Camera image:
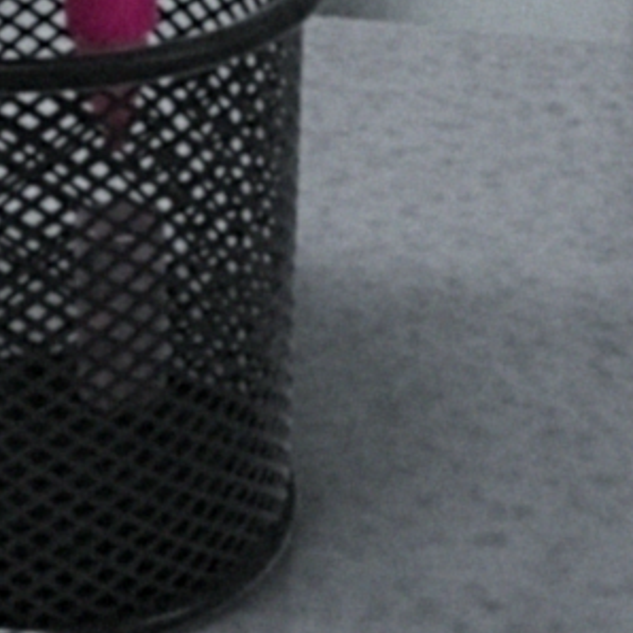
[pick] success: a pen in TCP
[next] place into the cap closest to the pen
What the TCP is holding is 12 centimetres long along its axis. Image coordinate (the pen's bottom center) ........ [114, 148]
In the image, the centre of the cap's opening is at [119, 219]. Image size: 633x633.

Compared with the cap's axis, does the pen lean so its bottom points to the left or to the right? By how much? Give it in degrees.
right, 1°

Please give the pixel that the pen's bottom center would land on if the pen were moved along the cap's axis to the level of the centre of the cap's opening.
[116, 240]

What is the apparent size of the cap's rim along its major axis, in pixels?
81 px

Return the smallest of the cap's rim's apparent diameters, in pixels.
37 px

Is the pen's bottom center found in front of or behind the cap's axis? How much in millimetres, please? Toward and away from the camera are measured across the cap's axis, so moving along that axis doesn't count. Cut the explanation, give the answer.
in front, 7.9 mm

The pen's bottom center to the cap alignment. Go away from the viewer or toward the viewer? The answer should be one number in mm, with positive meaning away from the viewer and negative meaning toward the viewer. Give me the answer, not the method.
7.9

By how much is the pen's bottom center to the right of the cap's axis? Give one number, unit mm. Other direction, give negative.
-0.5

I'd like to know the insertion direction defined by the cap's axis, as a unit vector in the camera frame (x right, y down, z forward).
[0.02, 0.94, 0.34]

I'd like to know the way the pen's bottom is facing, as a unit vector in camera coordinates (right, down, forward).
[0.03, 0.94, 0.33]

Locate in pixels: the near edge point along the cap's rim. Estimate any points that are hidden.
[119, 238]

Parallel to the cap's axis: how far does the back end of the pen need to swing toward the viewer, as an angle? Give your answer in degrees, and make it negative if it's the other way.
0

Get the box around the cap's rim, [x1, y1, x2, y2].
[79, 201, 159, 238]

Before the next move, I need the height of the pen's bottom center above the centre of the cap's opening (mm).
17.6 mm

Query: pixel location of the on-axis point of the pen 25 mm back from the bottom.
[110, 11]

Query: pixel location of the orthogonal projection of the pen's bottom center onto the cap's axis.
[117, 128]

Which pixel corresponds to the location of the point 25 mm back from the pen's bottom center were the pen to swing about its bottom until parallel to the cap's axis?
[112, 12]

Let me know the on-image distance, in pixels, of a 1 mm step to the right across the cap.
5.6
